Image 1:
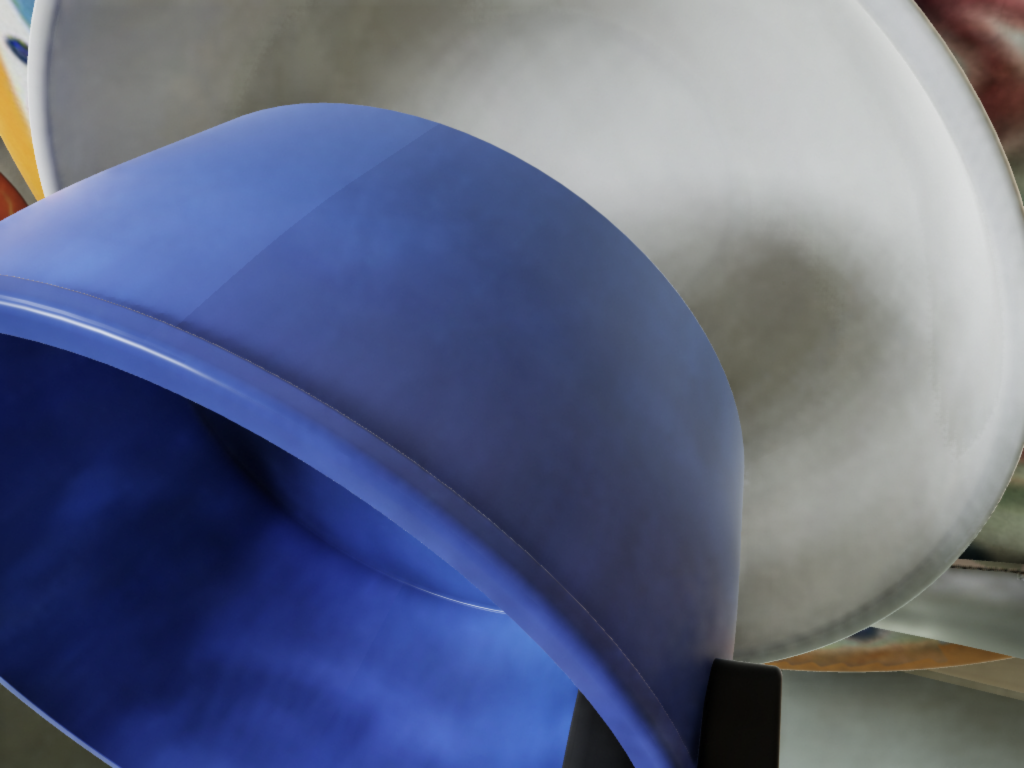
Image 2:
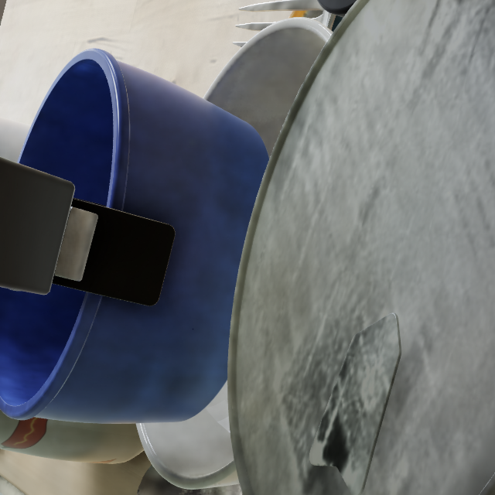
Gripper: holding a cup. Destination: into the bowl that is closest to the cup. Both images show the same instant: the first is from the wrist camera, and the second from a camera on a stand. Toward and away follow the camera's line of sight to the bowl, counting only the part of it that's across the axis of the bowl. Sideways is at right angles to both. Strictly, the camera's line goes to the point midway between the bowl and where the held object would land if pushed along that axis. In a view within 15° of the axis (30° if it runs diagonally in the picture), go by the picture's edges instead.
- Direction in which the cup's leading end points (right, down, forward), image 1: [0.38, -0.64, 0.66]
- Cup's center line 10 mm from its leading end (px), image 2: (173, 262)
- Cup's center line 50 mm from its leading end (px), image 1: (226, 692)
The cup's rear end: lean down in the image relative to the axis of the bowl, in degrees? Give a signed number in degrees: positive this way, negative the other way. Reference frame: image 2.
1
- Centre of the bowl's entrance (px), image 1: (466, 339)
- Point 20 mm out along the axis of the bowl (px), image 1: (400, 433)
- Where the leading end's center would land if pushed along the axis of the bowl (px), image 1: (439, 378)
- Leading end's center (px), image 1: (424, 399)
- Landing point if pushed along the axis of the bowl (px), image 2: (218, 273)
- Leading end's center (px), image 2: (203, 270)
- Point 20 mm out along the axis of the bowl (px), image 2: (172, 232)
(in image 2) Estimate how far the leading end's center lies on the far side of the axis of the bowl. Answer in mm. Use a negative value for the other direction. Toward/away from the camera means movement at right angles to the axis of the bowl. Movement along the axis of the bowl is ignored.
5.8
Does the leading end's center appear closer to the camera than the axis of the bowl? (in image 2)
No
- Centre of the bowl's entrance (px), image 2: (232, 248)
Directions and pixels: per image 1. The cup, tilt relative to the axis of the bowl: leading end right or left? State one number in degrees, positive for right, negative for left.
-1
